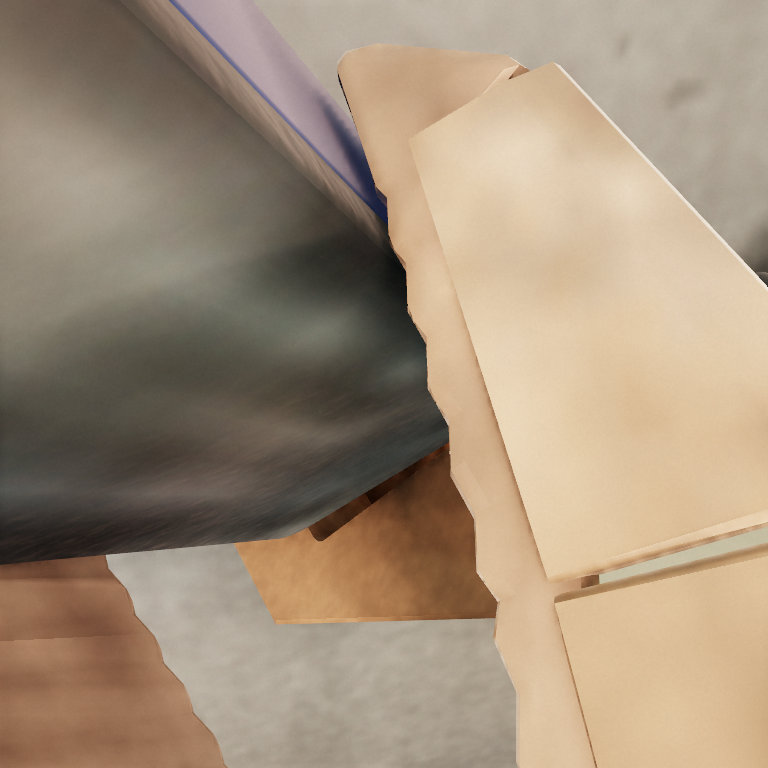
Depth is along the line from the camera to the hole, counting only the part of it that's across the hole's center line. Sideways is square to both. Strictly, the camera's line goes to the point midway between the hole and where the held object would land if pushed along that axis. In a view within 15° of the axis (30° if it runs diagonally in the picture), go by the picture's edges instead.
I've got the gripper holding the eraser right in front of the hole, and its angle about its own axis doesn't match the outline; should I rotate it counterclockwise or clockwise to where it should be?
Rotate it 6° counterclockwise.
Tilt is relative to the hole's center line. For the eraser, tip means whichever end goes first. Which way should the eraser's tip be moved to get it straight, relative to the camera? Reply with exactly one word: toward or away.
toward
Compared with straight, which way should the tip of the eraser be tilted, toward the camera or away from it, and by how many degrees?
Toward the camera, 3°
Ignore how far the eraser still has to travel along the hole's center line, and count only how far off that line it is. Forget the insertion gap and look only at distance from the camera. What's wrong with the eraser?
Too close to the camera.
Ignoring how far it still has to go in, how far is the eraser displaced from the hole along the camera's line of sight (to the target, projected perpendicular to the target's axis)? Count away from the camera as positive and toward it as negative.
-1.6 mm
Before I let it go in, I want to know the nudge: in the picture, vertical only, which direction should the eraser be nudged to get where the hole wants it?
Up
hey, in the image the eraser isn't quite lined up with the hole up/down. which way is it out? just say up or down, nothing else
down
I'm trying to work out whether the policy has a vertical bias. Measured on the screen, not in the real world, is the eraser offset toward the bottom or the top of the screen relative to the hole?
Bottom
